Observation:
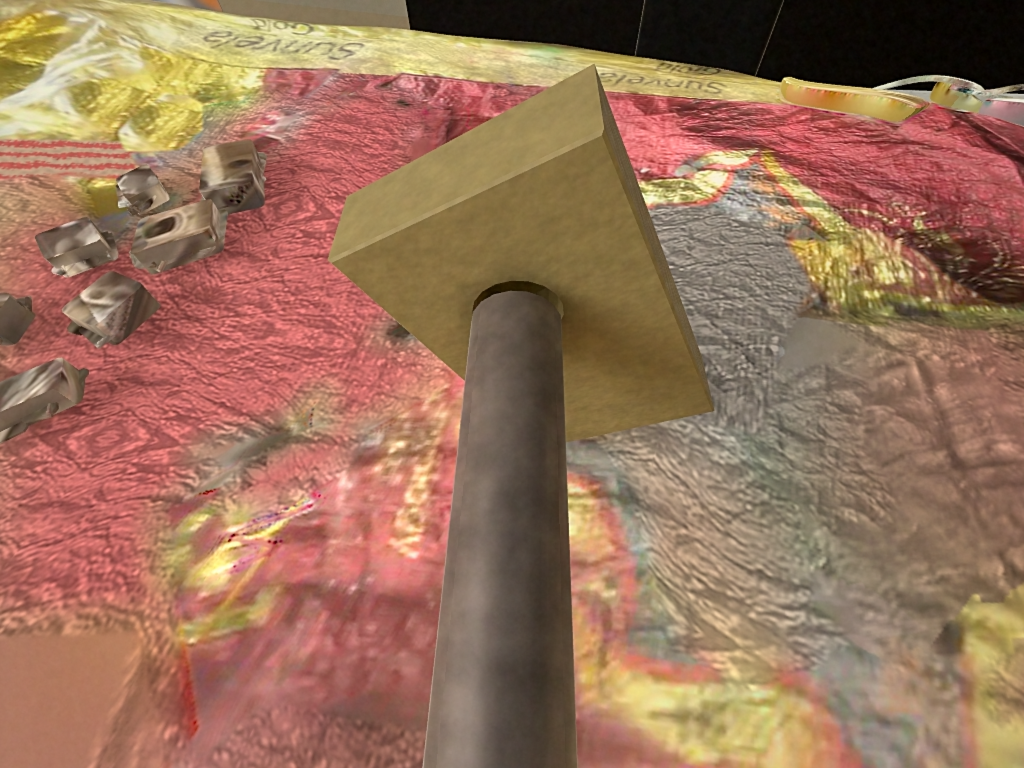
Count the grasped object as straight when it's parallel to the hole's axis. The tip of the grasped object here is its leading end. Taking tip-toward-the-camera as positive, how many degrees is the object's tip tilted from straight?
-4 degrees

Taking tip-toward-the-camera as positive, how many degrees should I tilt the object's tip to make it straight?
4 degrees

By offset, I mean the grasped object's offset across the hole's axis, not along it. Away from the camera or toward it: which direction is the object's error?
Toward the camera.
